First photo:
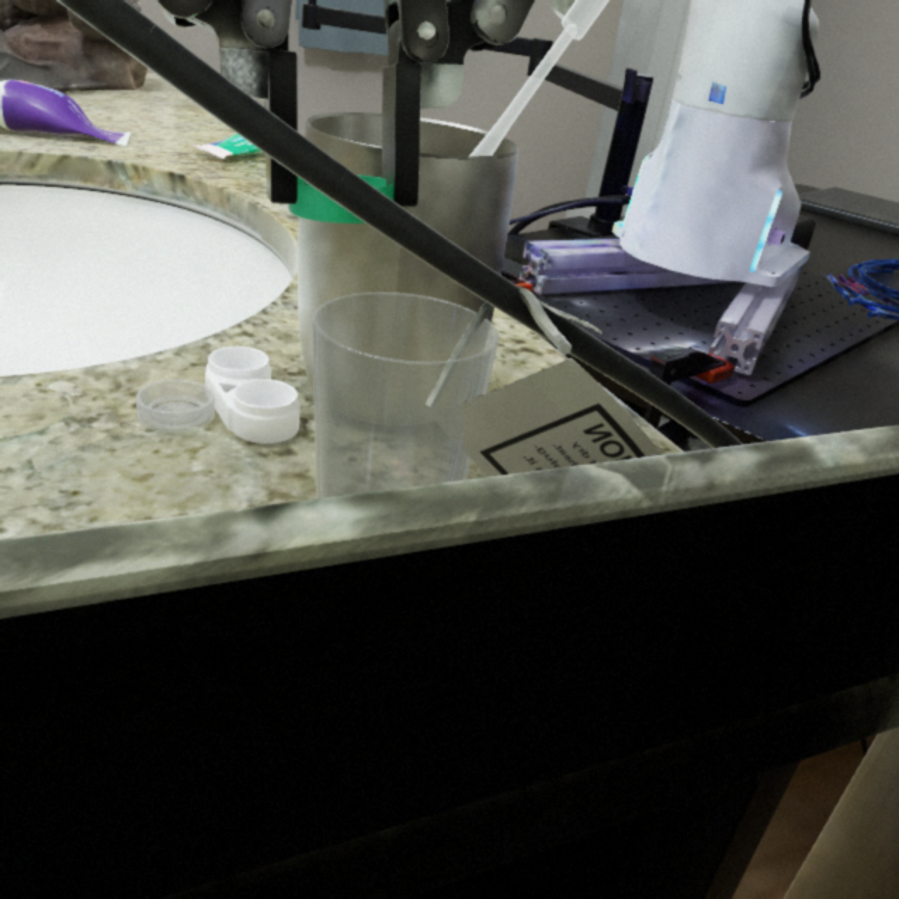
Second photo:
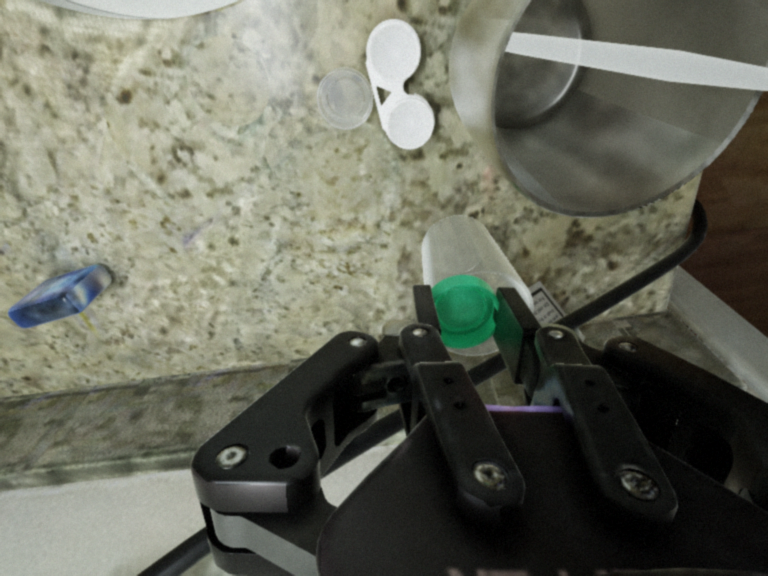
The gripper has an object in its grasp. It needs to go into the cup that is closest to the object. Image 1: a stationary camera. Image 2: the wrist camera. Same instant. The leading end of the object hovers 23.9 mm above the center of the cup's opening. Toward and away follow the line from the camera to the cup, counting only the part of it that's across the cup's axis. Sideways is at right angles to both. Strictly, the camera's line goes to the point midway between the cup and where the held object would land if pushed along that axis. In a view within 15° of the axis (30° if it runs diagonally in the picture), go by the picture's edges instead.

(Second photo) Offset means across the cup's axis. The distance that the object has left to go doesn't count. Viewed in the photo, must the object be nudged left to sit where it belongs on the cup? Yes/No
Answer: No
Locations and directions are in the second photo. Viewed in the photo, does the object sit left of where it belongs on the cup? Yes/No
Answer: Yes
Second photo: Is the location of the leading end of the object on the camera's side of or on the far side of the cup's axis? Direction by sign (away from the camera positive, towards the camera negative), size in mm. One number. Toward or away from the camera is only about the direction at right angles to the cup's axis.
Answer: -27.9
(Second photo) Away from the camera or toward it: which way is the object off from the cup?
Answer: toward
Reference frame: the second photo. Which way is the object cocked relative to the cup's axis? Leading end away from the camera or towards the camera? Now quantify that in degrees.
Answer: Away, 5.5 degrees
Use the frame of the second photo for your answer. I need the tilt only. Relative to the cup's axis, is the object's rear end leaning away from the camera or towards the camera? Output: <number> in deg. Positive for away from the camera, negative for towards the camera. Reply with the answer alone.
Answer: -5.5
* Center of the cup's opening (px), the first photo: (406, 324)
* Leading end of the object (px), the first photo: (341, 214)
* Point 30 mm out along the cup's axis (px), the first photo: (417, 218)
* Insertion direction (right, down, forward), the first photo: [-0.12, 0.86, 0.49]
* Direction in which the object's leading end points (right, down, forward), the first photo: [-0.06, 0.90, 0.43]
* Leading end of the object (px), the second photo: (459, 306)
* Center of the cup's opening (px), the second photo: (480, 316)
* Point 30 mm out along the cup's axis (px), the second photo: (494, 357)
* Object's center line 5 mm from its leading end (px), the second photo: (461, 312)
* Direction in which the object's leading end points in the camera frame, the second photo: [0.02, -0.47, 0.88]
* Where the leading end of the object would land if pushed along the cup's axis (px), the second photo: (451, 276)
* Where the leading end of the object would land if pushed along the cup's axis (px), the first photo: (337, 293)
